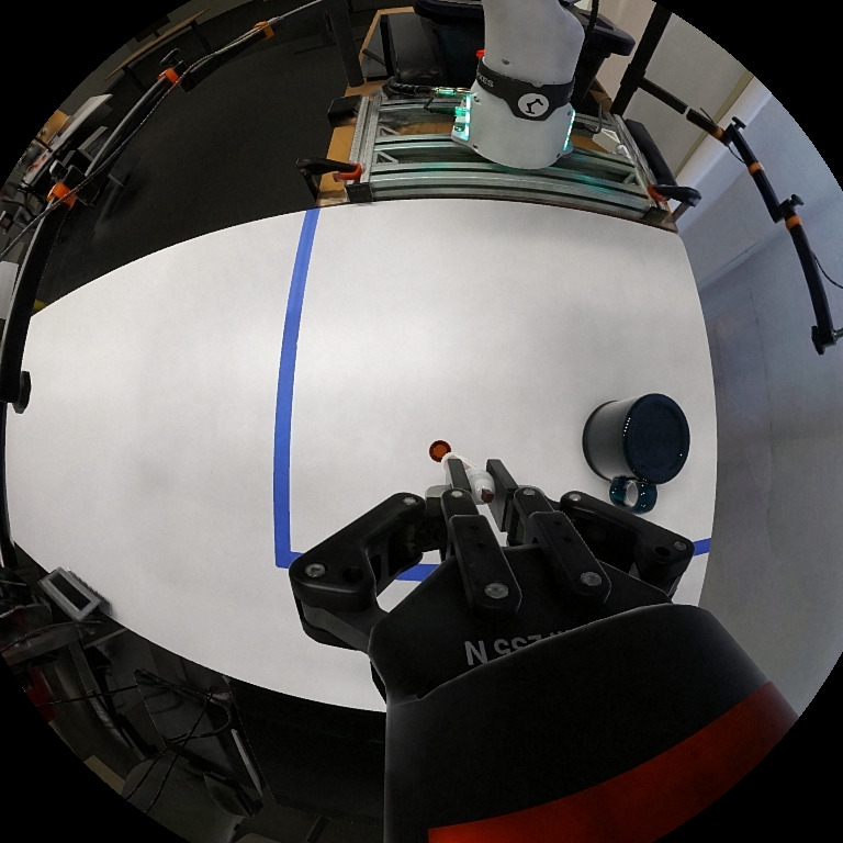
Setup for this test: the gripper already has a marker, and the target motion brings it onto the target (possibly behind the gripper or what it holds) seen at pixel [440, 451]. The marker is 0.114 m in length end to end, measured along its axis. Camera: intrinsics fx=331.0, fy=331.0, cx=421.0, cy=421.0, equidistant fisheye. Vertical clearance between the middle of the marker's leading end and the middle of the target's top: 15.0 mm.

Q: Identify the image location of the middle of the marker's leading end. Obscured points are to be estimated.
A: [452, 463]

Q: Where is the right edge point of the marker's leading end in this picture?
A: [464, 463]

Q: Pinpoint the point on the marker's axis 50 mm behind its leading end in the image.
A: [463, 474]

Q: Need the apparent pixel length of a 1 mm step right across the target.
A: 1.3

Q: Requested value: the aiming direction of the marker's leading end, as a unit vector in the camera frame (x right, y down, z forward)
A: [-0.04, 0.00, 1.00]

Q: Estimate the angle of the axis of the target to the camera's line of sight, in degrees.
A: 1 deg

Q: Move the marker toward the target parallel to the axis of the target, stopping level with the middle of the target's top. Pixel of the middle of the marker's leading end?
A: [451, 462]

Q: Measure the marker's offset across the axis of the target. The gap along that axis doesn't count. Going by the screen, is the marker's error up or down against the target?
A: The error is down on the screen.

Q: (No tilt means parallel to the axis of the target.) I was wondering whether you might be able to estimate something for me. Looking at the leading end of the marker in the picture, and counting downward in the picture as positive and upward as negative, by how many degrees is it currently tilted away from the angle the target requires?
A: -5°

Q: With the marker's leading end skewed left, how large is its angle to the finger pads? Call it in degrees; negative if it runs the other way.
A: 0

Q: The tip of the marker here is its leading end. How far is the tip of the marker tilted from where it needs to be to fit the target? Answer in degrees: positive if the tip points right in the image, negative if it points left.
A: -6°

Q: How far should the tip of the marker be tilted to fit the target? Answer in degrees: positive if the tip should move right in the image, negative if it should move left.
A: +6°
